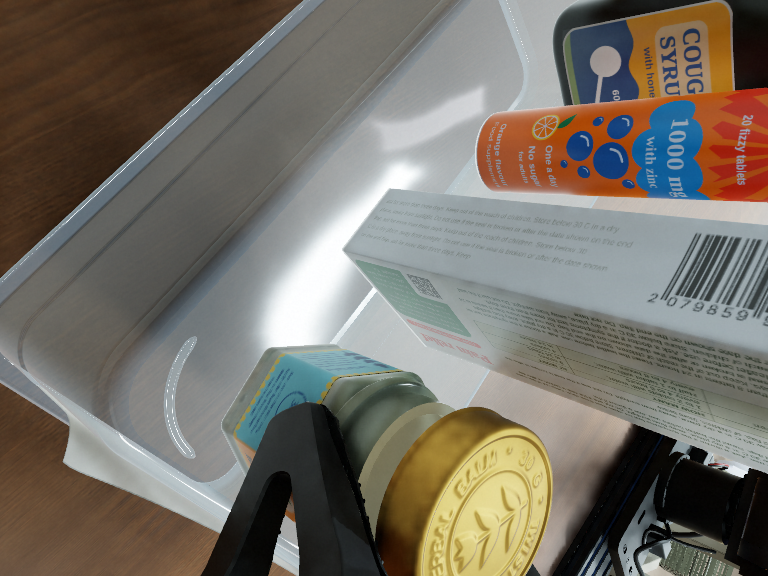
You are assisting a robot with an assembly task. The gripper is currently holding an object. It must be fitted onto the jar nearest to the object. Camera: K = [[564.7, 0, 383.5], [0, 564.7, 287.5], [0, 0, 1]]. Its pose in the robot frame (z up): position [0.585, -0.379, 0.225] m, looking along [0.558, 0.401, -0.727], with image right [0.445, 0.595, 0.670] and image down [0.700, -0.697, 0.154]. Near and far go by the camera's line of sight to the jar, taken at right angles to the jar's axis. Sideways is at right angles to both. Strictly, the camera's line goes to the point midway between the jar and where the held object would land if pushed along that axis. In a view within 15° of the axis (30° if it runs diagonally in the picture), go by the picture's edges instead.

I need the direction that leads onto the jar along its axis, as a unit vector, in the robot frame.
[0.00, 0.00, -1.00]
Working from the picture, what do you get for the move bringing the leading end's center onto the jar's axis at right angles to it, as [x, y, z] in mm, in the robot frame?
[-0.1, 0.0, 0.0]
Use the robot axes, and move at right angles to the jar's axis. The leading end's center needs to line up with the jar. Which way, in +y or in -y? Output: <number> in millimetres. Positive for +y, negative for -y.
0.0
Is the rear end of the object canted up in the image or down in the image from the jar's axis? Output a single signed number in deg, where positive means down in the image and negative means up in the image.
1
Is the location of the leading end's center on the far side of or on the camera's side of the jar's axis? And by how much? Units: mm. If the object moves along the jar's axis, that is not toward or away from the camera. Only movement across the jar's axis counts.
far side, 0.1 mm
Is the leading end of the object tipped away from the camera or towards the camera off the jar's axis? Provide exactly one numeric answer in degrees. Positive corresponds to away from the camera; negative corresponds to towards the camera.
3
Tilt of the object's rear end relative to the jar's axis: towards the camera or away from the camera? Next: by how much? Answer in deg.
towards, 3 degrees
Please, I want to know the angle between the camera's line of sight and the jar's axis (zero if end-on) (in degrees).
53 degrees
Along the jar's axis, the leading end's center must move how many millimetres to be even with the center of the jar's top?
9.8 mm
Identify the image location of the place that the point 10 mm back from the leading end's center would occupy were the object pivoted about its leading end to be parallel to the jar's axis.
(493, 526)
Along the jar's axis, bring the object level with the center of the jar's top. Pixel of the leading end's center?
(417, 483)
